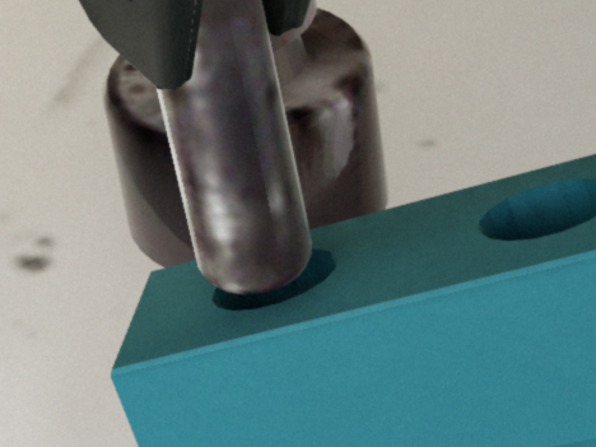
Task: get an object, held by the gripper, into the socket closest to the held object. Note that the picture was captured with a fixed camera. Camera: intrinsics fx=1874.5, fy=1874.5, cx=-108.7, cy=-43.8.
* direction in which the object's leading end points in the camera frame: [0.25, 0.91, 0.34]
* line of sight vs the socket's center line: 70°
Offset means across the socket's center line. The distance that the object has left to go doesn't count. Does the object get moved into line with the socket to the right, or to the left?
right
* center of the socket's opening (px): x=274, y=279
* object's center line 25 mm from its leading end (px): x=211, y=58
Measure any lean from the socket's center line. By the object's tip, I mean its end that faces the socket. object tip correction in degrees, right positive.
7
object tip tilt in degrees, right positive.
-7
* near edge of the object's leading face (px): x=267, y=297
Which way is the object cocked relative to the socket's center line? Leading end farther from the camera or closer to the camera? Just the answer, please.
farther
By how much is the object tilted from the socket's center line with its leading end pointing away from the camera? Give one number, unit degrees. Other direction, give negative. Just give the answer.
12
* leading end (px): x=257, y=267
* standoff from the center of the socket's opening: 3 mm
